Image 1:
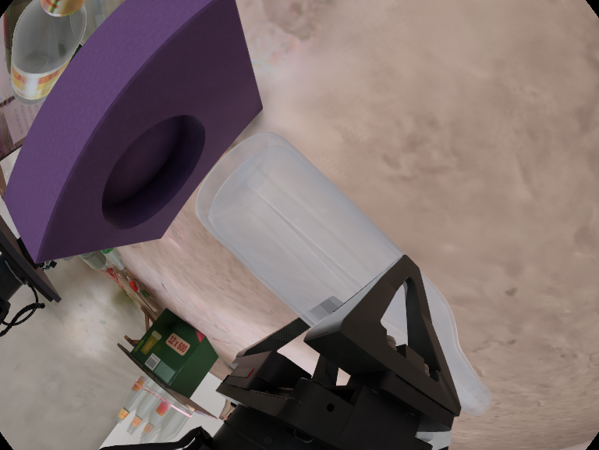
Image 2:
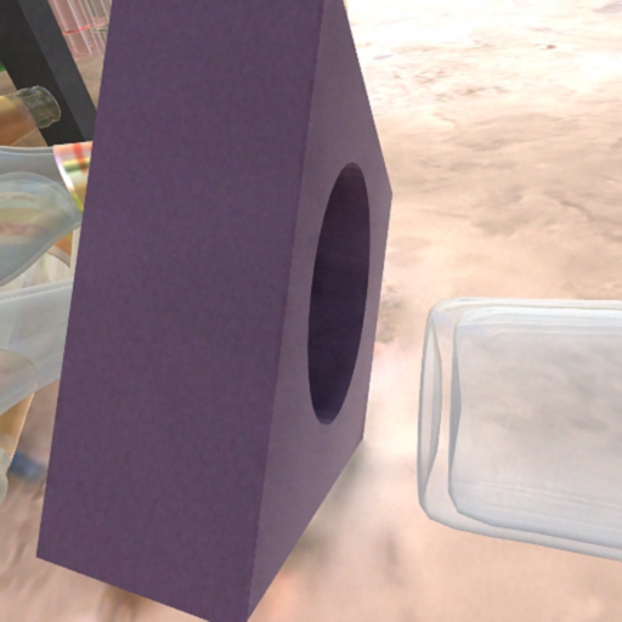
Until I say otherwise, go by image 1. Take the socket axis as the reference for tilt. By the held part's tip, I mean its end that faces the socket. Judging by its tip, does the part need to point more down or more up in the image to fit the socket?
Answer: down

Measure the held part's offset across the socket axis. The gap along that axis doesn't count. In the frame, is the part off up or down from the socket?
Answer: up

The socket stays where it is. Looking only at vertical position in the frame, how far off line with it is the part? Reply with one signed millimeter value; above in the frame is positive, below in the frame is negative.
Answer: +30.0 mm

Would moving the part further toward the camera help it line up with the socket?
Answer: Yes

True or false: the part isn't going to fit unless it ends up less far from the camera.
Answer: True

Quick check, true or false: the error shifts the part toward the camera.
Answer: False

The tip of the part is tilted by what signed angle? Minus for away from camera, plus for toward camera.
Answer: -3.7°

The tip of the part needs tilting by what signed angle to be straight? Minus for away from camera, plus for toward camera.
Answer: +3.7°
